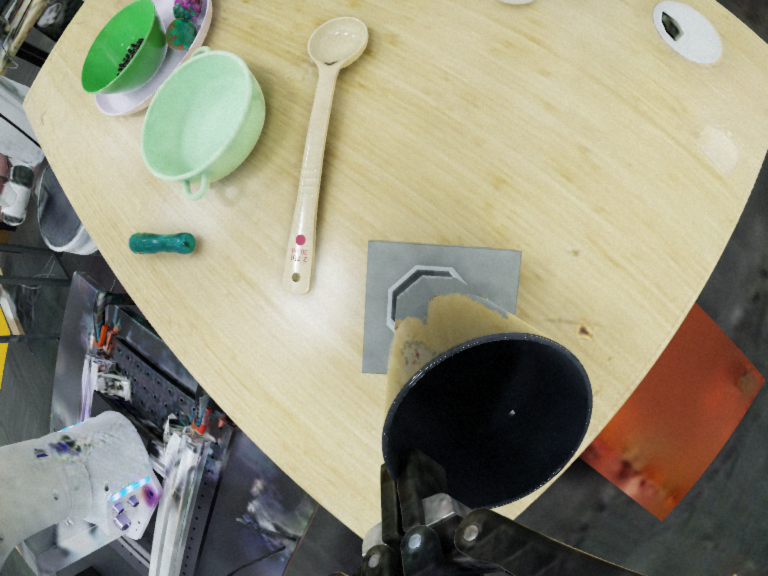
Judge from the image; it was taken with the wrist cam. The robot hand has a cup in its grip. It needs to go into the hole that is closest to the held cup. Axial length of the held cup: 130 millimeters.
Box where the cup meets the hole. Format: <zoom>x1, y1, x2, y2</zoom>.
<zoom>280, 270, 560, 550</zoom>
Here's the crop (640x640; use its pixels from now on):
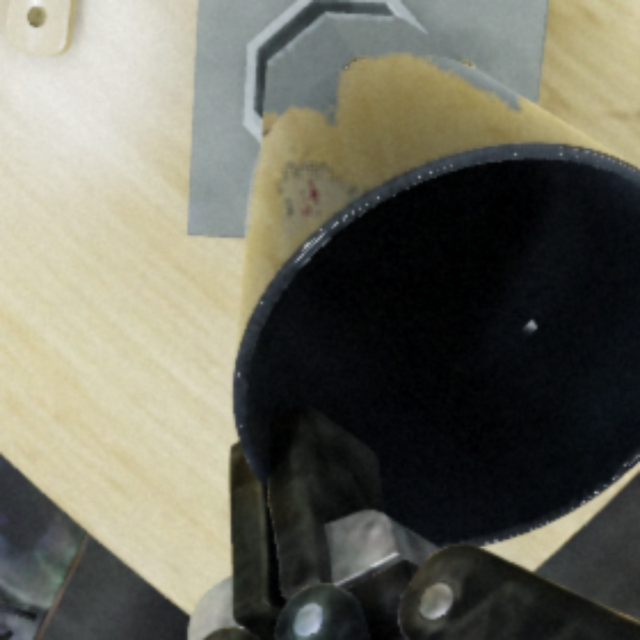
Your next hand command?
Tilt the cup's back end 3° left and 6° up in the image, pivoting on its leading end. Then push it straight in.
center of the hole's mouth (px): x=345, y=90
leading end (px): x=352, y=99
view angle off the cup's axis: 22°
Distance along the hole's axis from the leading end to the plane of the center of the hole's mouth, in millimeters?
Can't tell exactly when looking along the axis: roughly 4 to 31 mm. A look from the side would settle it.
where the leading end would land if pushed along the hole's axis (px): x=347, y=89
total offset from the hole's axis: 1 mm
